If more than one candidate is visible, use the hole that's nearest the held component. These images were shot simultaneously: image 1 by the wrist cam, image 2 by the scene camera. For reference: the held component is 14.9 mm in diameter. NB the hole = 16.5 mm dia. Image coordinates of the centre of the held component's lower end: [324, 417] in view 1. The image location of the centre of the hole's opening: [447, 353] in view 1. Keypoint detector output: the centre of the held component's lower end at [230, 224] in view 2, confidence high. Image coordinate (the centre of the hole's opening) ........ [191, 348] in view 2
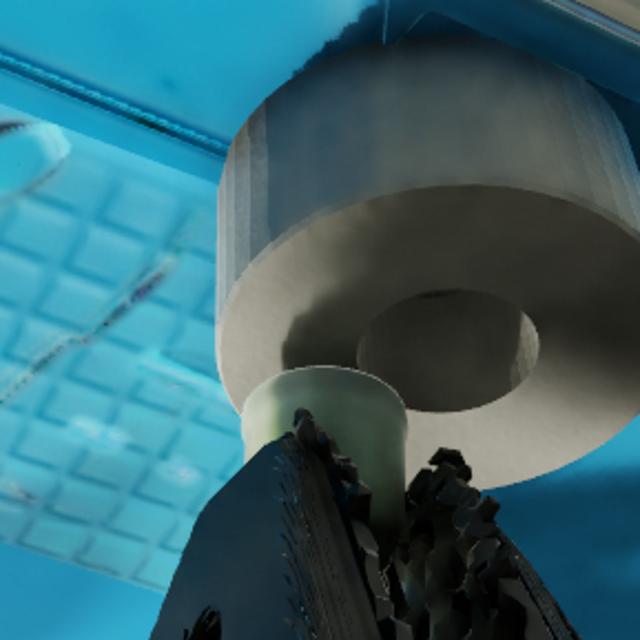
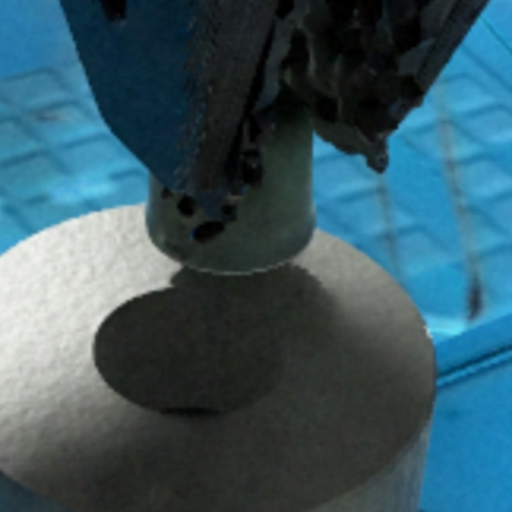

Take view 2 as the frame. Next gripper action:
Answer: Tilt the held component's rear end 4° to the near side, pivoting on its leading end. Shift the held component 3.0 mm left and 11.3 mm to the near side. Then push it straight in.
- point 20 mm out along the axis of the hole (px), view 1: [476, 546]
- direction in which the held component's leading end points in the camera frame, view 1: [0.03, -0.64, 0.77]
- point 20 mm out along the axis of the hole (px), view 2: [195, 153]
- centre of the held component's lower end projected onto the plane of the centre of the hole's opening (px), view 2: [229, 265]
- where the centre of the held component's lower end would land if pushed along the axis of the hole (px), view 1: [321, 377]

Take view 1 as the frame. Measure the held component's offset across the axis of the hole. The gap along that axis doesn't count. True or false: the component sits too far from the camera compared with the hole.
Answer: True
